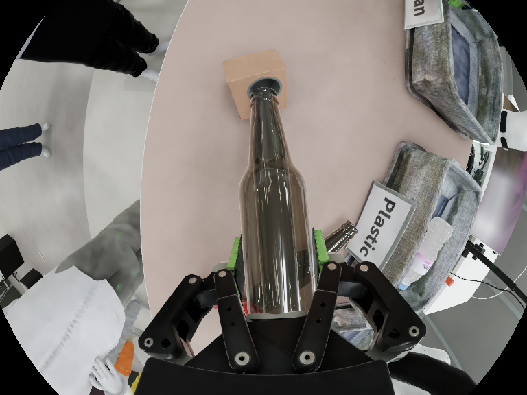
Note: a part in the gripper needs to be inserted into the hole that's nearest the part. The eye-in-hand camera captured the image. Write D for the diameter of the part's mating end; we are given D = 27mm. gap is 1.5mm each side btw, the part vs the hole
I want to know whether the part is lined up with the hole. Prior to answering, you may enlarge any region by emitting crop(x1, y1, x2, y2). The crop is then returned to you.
crop(180, 40, 340, 200)
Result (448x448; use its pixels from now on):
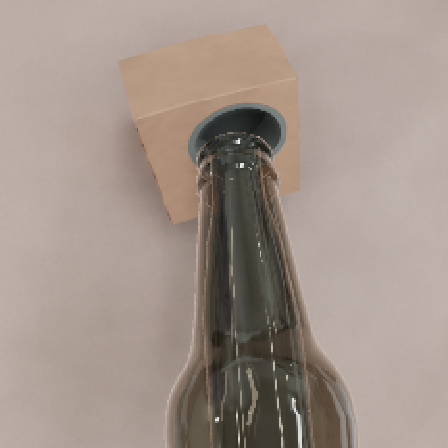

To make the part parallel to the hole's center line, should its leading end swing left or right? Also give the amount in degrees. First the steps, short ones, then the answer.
Leading end at (234, 154)
50 mm back along its center line: (247, 281)
If it were straight, that would be at (278, 271)
The difference has a component of 32.4 px left
At about 3.39 px/mm, that's 32.4 / 3.39 = 9.6 mm
Its back end leans asin(9.6 / 50) = 11° that way, so its leading end points right
Final answer: Left, 11 deg

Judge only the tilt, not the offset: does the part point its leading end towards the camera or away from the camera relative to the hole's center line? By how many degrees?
Towards, 2 deg
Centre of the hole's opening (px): (238, 140)
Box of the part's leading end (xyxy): [196, 129, 272, 176]
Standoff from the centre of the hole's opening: 4.4 mm
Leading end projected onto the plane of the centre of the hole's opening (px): (231, 146)
